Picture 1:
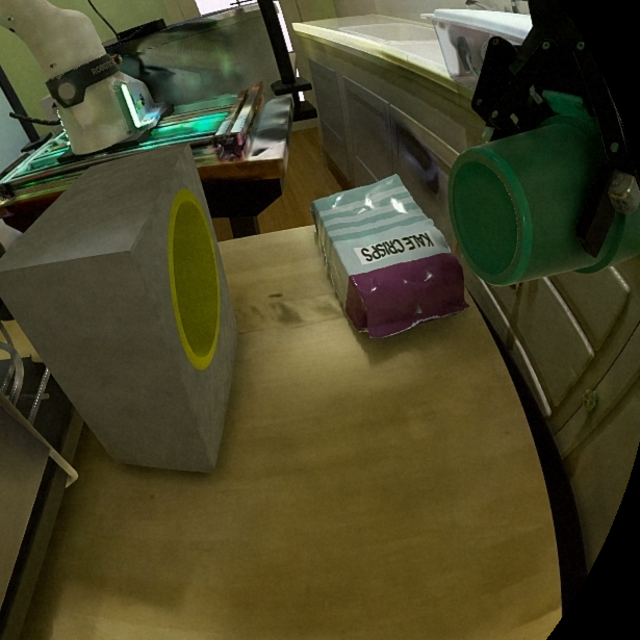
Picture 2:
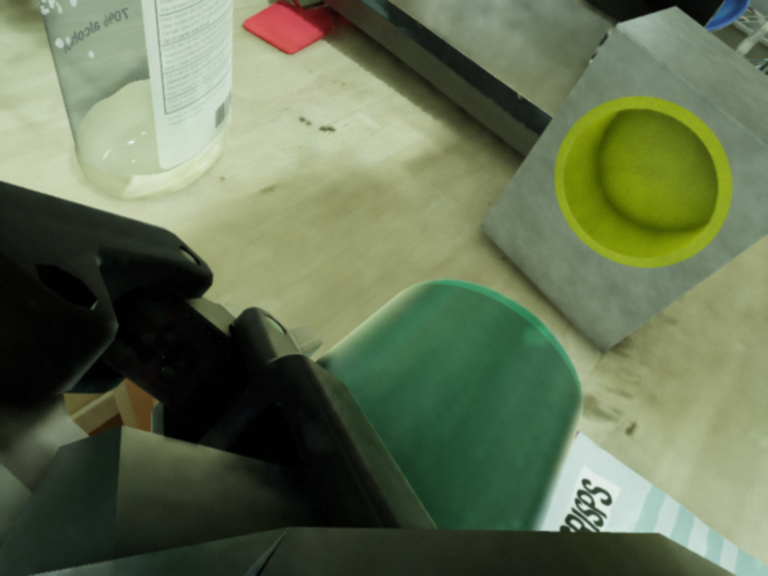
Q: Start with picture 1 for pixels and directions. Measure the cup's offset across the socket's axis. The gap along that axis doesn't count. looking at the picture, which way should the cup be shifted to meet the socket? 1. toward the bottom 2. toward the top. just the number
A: 1
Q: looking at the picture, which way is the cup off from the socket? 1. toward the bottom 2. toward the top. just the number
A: 2
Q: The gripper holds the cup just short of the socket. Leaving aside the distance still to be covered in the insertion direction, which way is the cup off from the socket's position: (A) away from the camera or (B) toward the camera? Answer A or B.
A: A
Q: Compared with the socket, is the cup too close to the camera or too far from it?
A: Too far
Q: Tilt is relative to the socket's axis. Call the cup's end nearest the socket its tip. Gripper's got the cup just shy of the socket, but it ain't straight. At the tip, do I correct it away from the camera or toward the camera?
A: Away
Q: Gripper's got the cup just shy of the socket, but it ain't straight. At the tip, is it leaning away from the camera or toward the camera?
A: Toward
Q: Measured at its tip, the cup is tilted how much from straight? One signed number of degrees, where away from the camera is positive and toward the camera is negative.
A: -9°
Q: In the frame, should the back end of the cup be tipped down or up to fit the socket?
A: down
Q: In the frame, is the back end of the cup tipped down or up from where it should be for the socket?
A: up
